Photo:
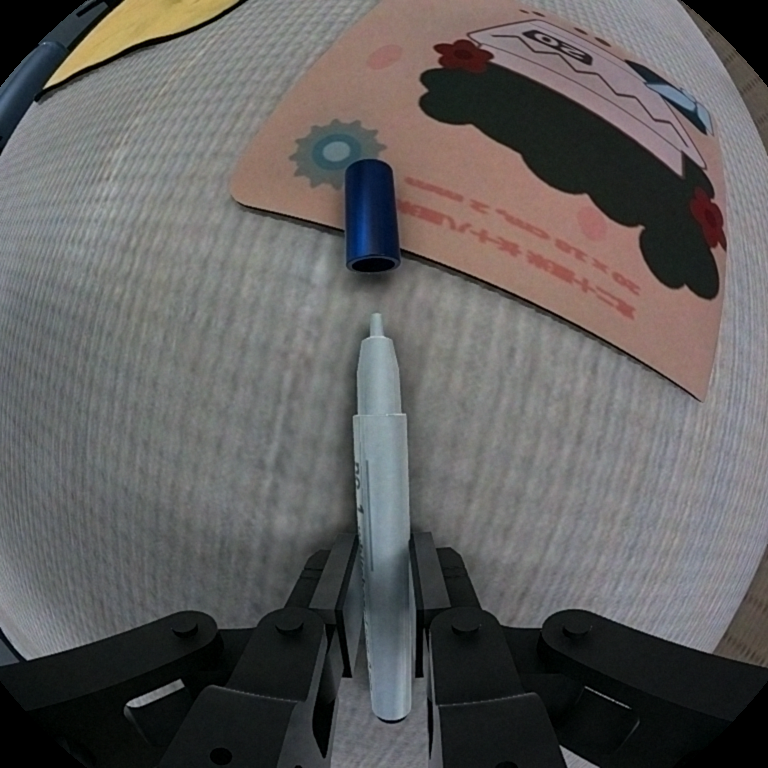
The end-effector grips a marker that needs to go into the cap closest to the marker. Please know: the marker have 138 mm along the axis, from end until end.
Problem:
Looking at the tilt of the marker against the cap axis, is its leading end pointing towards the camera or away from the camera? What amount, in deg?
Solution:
5° away
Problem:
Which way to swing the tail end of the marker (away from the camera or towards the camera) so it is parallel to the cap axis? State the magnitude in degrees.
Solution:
5° away
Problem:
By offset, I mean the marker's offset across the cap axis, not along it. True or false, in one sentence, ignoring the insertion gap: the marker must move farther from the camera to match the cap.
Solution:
False, it must not move farther from the camera.
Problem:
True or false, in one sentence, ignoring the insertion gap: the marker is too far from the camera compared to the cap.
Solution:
True, it is too far from the camera.
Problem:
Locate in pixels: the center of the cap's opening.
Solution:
(373, 265)
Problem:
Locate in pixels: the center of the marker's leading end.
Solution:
(376, 314)
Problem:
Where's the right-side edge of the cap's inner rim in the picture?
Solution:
(395, 264)
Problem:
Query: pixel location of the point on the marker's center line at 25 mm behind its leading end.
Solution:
(379, 409)
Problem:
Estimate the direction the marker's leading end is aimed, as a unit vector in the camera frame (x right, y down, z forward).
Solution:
[-0.04, -1.00, 0.07]
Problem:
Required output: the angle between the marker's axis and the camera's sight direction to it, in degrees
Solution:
74
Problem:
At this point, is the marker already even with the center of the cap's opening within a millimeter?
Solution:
no
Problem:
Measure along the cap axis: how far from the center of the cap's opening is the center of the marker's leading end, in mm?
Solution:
13.1 mm
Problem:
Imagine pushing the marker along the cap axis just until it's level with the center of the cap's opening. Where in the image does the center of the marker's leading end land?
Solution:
(373, 268)
